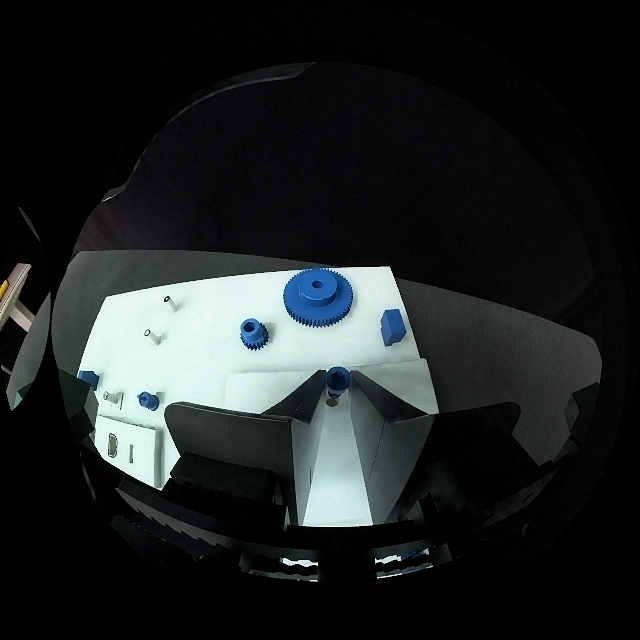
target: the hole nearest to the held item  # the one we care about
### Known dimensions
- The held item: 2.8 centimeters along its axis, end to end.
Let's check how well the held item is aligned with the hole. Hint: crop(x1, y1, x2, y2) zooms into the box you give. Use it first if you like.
crop(290, 350, 390, 450)
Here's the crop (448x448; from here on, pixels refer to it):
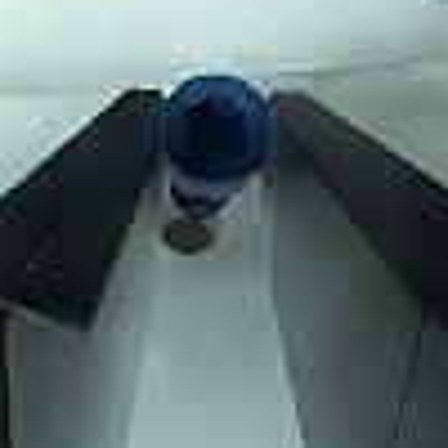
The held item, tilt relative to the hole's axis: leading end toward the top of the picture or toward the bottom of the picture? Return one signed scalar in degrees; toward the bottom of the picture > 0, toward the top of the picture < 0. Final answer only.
0
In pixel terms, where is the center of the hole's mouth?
(189, 224)
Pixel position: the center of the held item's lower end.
(198, 188)
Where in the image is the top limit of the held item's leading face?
(198, 159)
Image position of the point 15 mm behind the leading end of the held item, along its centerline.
(207, 159)
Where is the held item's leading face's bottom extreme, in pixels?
(199, 218)
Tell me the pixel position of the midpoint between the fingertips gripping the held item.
(201, 133)
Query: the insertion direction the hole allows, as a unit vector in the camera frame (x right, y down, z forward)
[0.00, 0.54, 0.84]
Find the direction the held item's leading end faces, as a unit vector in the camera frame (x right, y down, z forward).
[-0.01, 0.54, 0.84]
